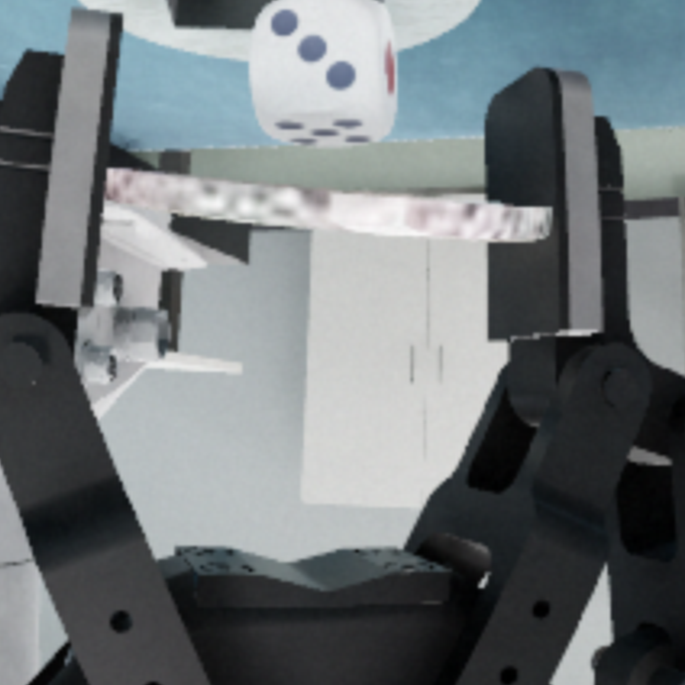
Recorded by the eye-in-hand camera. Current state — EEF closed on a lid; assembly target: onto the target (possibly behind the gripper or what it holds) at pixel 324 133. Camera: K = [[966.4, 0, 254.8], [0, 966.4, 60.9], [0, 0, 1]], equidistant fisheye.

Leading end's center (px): [325, 189]
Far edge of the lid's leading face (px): [327, 188]
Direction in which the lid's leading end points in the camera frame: [0.10, -0.99, 0.12]
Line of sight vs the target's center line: 74°
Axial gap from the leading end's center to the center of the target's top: 0.76 cm
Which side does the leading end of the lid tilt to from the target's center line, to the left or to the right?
Right
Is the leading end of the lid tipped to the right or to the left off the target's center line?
Right
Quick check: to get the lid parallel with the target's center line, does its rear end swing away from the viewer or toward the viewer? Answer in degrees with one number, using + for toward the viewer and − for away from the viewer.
13
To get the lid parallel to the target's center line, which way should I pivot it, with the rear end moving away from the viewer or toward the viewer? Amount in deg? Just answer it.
Toward, 13°
